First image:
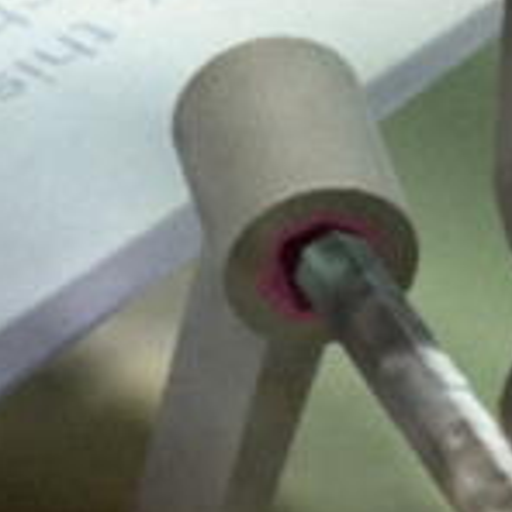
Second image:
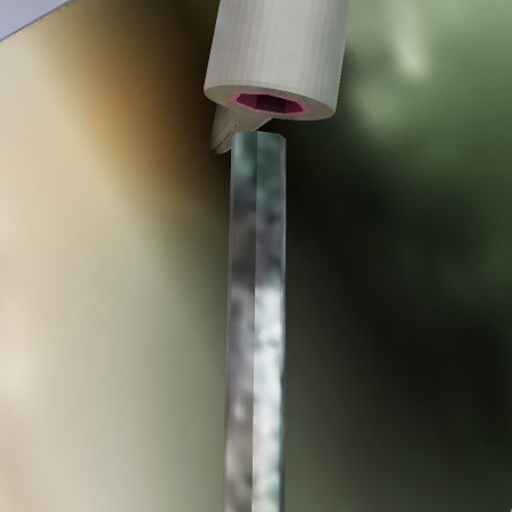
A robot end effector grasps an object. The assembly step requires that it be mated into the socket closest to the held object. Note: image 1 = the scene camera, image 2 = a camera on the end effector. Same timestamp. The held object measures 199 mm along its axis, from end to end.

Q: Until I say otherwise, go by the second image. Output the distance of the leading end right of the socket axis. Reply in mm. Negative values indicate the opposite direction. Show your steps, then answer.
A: Leading end at (258, 136), socket at (269, 103)
Gap along the axis ≈ 5.0 mm
Pushed straight in, it lands at (265, 95)
Its miss has a component of 4.8 px left
Scale that way ≈ 8.22 px/mm
Offset = 4.8 / 8.22 = 0.6 mm
Answer: -0.6

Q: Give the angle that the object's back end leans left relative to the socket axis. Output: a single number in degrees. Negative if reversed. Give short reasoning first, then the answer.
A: Leading end at (258, 136)
30 mm back along its center line: (253, 411)
If it were straight, that would be at (212, 408)
The difference has a component of 40.6 px right
At about 9.31 px/mm, that's 40.6 / 9.31 = 4.4 mm
Its back end leans asin(4.4 / 30) = 8° that way, so its leading end points left
Answer: -8

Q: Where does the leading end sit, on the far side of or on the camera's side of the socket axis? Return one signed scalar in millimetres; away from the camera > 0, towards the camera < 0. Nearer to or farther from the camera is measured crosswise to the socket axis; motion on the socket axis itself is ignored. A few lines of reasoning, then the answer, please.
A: The second image: leading end at (258, 136), socket at (269, 103)
The first image: leading end at (332, 262), socket at (321, 267)
Let g be the gap along the axis, d the offset away from the second image's camera, and s the offset to the right in the second image
s ≈ -0.6 mm
In the second image it looks 3.9 mm out along the axis: 0.98 g + 0.22 d = 3.9
In the first image it looks -0.1 mm out along the axis: 0.63 g + 0.72 d + 0.27 s = -0.1
Solving: g = 4.9 mm, d = -4.2 mm
Answer: -4.2
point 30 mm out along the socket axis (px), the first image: (403, 496)
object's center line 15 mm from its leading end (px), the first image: (400, 372)
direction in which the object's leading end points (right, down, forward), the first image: [-0.32, -0.62, 0.72]
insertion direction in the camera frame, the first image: [-0.17, -0.64, 0.75]
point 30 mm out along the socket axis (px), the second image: (226, 357)
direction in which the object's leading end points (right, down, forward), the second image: [0.01, -0.96, 0.27]
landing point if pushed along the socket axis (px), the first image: (319, 225)
